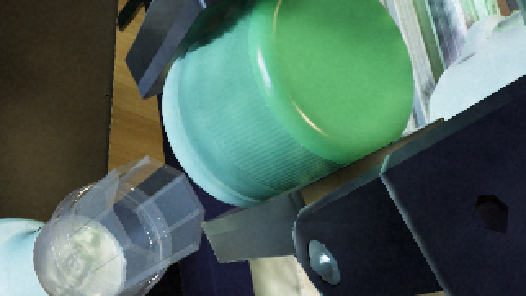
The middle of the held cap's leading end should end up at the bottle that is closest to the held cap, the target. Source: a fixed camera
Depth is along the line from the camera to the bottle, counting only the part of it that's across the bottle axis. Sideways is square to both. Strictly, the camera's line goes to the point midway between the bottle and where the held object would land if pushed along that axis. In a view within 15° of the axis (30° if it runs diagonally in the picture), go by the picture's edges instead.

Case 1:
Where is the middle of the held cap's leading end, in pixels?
[238, 122]
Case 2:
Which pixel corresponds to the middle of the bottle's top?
[157, 209]
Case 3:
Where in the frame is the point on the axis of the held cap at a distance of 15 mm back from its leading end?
[311, 78]
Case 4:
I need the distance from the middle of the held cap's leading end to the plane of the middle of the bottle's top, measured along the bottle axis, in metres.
0.0250
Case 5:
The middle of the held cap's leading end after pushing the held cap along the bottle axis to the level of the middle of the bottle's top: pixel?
[149, 190]
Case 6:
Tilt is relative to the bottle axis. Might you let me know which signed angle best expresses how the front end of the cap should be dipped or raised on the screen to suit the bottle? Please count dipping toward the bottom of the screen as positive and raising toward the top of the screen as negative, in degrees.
+5°
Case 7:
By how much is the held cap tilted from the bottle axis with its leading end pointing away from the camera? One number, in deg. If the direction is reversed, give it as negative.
6
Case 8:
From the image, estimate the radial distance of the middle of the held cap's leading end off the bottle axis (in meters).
0.0036
